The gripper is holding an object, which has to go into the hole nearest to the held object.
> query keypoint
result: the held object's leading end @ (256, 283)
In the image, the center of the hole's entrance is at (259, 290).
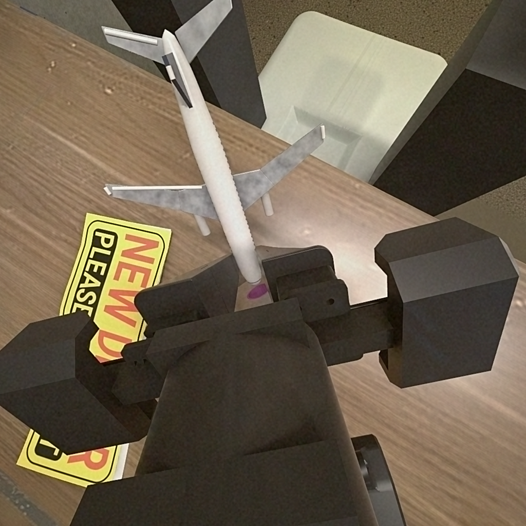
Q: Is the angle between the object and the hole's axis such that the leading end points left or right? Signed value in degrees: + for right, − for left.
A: -6
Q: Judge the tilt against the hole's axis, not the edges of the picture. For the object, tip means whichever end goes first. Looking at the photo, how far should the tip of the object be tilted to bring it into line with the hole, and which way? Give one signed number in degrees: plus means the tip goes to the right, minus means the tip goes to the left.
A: 6°
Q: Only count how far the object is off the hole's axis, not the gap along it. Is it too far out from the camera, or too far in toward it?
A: Too far out from the camera, 4.4 mm.
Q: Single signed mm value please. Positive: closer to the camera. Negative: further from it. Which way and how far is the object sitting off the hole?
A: -4.4
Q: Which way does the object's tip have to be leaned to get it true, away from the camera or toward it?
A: Toward
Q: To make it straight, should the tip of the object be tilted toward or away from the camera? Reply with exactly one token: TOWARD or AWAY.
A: TOWARD
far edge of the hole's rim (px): (256, 286)
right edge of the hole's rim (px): (269, 285)
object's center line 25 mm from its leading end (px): (246, 257)
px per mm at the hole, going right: 1.4
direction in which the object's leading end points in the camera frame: [0.25, 0.77, 0.58]
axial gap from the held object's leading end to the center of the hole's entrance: 4.1 mm
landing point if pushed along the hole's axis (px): (258, 288)
